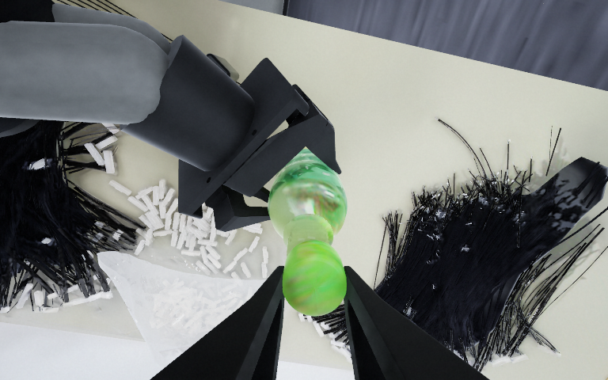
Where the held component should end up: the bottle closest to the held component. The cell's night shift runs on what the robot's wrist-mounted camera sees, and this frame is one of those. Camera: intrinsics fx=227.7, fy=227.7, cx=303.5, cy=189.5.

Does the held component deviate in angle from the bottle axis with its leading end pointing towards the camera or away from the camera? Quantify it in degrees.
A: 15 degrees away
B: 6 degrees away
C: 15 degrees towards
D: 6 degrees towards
A
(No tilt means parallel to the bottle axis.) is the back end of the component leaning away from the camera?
no
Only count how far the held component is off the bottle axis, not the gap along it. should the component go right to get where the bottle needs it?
no
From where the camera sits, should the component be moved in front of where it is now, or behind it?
in front
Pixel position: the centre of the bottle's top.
x=308, y=254
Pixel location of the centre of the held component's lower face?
x=313, y=267
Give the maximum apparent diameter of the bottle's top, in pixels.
44 px
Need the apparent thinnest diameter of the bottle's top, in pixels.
36 px
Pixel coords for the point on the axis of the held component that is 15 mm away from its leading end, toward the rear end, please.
x=314, y=281
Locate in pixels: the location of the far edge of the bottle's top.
x=309, y=272
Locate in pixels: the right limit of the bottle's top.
x=331, y=254
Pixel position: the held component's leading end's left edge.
x=285, y=267
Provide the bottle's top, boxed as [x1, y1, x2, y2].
[286, 236, 330, 272]
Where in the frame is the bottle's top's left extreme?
x=286, y=255
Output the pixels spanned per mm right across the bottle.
1.8
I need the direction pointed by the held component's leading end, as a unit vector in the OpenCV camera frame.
[0.02, -0.12, 0.99]
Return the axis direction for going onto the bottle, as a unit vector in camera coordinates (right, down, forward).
[0.02, -0.38, 0.93]
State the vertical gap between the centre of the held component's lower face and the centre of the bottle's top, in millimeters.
6.3 mm
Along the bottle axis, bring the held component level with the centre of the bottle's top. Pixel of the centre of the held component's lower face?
x=313, y=259
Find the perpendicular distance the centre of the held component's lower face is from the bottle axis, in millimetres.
3.8 mm
